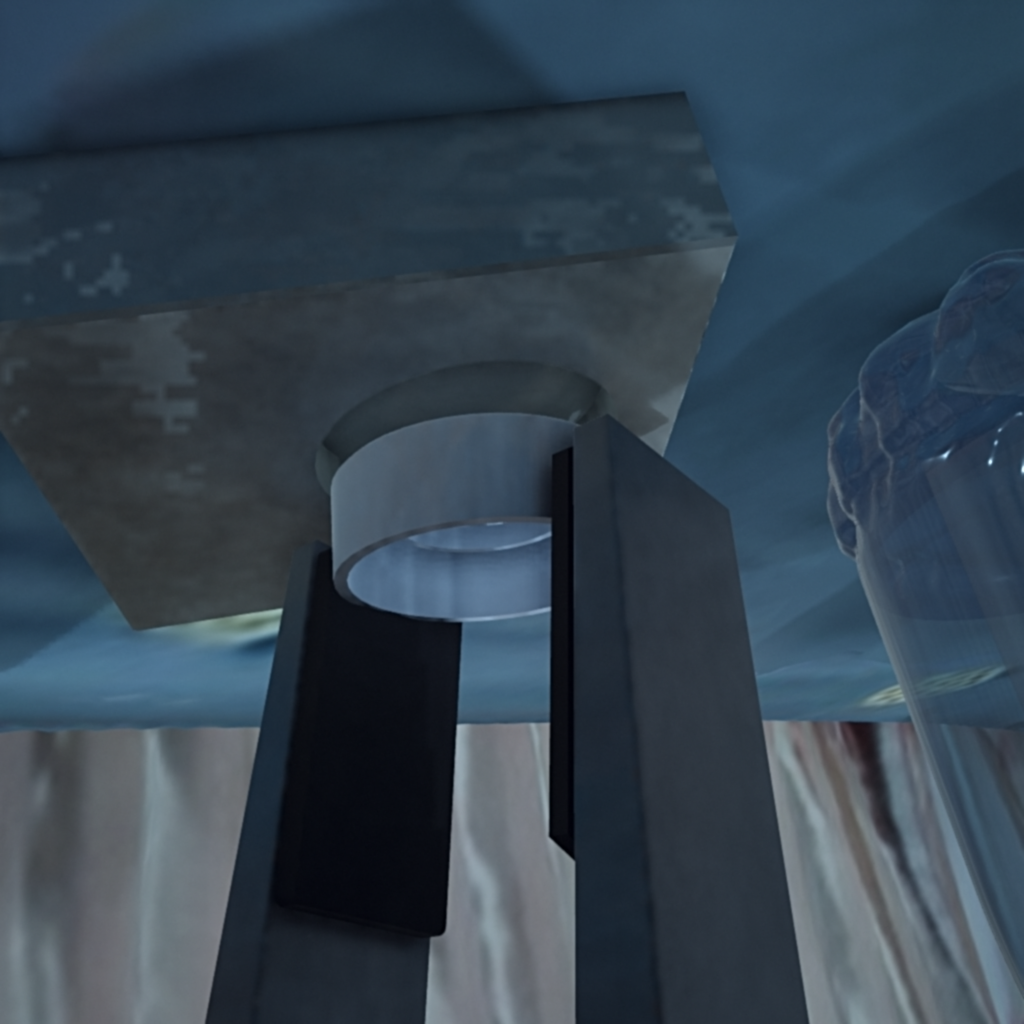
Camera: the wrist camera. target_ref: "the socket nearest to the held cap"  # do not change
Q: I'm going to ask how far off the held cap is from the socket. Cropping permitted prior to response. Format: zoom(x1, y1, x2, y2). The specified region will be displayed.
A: zoom(230, 190, 780, 740)
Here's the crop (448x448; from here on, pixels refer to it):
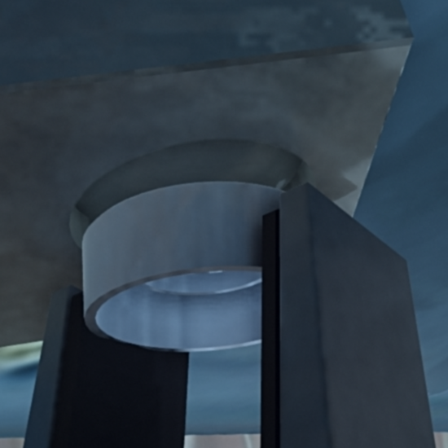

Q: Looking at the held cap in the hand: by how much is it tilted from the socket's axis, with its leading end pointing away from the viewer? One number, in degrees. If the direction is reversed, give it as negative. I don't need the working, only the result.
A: -4

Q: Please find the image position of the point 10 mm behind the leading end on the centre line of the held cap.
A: (208, 299)

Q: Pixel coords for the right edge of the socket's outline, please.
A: (316, 188)

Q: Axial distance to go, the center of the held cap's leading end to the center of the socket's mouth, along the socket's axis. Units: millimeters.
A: 3 mm

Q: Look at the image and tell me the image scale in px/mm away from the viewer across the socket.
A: 3.5

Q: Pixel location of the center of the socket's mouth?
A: (194, 212)

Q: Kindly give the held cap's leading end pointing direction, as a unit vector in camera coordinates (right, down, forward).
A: [-0.09, -0.92, 0.38]

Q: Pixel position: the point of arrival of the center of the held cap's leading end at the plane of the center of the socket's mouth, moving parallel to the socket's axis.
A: (198, 214)

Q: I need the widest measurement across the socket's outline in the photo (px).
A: 250 px

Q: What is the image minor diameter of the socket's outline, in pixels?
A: 126 px

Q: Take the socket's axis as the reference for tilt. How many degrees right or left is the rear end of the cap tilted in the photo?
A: 6° left.

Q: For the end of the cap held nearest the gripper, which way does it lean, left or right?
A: left

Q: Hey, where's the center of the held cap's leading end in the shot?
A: (203, 234)
